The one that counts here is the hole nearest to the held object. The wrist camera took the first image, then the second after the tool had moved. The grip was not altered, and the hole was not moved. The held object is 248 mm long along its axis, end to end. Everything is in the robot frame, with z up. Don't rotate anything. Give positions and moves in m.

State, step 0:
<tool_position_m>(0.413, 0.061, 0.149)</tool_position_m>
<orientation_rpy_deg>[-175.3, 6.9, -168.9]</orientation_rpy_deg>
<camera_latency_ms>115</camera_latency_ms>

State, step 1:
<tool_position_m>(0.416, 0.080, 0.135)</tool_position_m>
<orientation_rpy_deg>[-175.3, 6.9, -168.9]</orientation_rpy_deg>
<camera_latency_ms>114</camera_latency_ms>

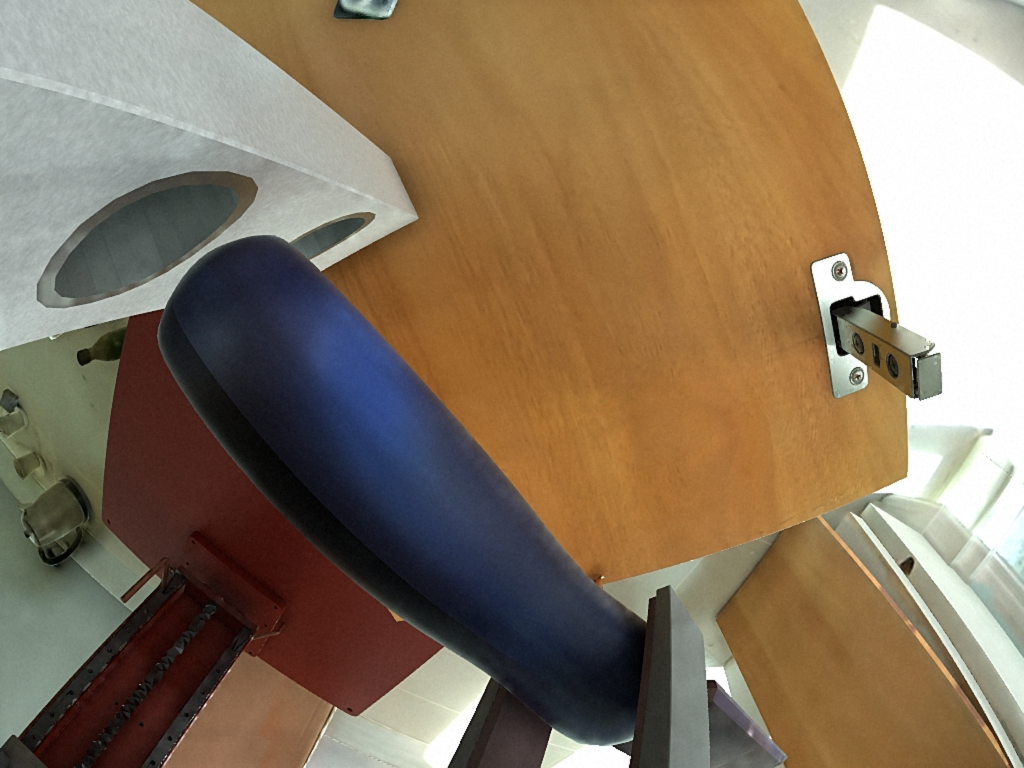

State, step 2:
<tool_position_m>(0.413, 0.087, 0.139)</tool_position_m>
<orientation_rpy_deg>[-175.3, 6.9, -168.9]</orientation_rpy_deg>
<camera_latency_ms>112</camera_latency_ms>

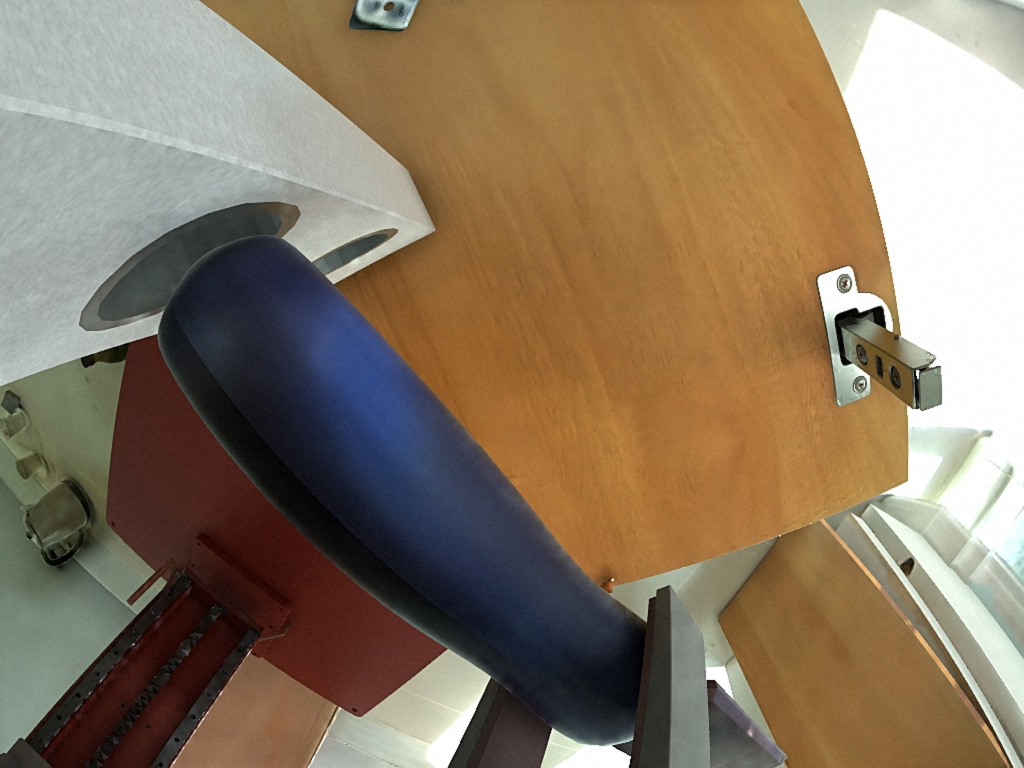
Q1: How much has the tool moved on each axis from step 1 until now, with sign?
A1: (-0.003, 0.007, 0.004)
